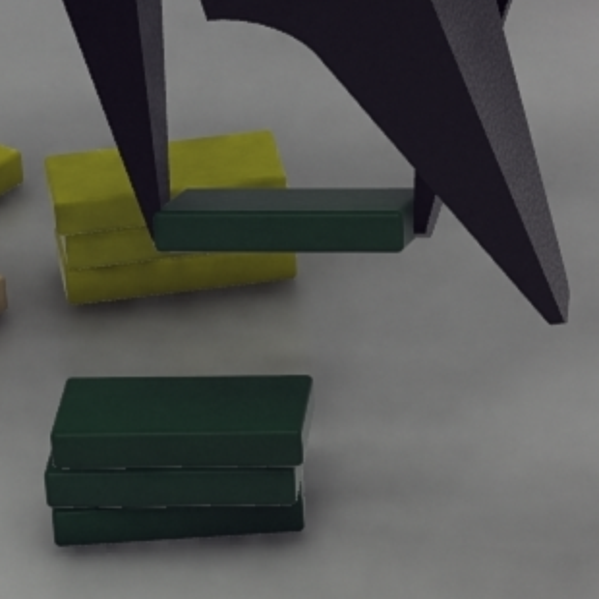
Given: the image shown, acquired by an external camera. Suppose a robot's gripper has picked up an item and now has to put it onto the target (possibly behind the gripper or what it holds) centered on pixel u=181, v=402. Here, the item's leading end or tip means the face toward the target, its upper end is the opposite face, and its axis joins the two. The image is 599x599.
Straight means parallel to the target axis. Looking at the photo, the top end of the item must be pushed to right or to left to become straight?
left
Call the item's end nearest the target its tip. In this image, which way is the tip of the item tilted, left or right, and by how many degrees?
Left, 1.6 degrees
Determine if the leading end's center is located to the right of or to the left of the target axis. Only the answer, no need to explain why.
right
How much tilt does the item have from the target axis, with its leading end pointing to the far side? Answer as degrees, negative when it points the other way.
-14.3
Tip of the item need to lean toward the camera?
No
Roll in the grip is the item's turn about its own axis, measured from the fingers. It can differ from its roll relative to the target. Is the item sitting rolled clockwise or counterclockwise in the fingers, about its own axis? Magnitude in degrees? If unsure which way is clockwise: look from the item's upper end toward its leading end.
7.5° clockwise
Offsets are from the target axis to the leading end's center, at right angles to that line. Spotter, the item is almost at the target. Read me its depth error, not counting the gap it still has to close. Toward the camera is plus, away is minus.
-4 mm
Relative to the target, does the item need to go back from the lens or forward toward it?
Forward toward the lens, 4 mm.
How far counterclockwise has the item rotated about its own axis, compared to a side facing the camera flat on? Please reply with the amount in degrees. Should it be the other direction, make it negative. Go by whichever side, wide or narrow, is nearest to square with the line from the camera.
-14.1
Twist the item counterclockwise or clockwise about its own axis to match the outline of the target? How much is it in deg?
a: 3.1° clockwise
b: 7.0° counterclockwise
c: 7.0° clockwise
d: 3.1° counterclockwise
b
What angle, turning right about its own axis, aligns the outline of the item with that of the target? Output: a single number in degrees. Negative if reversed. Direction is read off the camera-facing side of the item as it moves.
+7.0
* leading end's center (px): (292,240)
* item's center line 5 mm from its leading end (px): (291,211)
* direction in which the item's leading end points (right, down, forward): [0.05, 0.97, 0.24]
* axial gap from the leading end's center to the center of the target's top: 26 mm
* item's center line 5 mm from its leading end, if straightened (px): (290,213)
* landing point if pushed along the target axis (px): (302,381)
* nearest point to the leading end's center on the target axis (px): (170,261)
